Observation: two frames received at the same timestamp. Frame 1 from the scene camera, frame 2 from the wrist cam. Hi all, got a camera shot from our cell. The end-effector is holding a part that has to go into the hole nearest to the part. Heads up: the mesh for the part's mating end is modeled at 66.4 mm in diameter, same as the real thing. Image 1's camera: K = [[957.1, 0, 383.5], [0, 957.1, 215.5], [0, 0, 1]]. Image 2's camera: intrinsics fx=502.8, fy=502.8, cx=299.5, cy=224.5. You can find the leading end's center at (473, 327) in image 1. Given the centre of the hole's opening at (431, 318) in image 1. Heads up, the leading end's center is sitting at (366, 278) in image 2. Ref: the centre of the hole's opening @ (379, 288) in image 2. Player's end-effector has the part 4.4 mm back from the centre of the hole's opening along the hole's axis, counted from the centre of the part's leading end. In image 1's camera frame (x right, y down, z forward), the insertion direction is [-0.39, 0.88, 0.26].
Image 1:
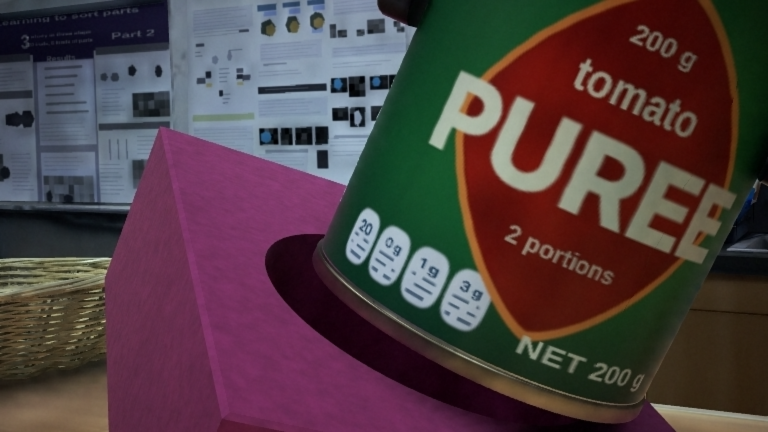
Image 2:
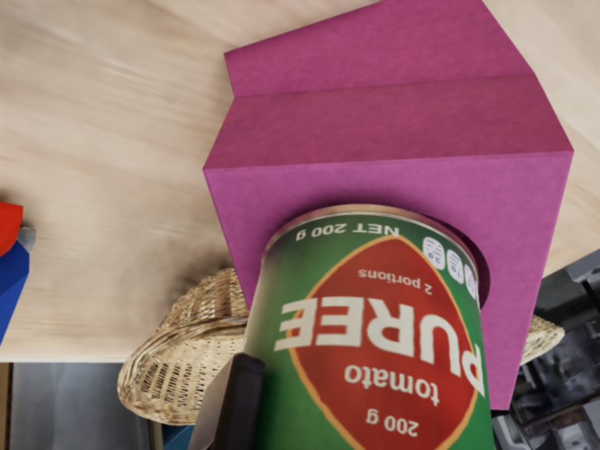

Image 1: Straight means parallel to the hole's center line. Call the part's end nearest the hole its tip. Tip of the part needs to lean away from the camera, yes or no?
Yes
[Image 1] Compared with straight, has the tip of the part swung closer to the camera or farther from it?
closer
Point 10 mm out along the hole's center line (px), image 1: (452, 274)
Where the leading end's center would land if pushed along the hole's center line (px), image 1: (464, 347)
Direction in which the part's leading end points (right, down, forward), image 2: [0.15, -0.73, 0.67]
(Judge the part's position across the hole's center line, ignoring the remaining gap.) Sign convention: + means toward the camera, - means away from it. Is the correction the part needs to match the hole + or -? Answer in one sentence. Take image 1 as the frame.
The correction is -.
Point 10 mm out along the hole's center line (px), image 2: (379, 312)
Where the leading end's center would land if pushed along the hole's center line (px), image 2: (366, 268)
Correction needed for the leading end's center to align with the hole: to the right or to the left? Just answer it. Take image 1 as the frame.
Left
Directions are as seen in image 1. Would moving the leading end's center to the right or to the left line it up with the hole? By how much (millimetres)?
Left, 8.0 mm
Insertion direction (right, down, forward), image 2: [0.12, -0.67, 0.74]
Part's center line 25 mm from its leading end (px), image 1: (531, 207)
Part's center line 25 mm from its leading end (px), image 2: (360, 350)
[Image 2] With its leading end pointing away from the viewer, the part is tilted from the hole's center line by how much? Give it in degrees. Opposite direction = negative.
-5
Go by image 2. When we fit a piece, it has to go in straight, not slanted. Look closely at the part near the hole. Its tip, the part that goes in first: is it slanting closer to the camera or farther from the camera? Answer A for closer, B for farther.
A
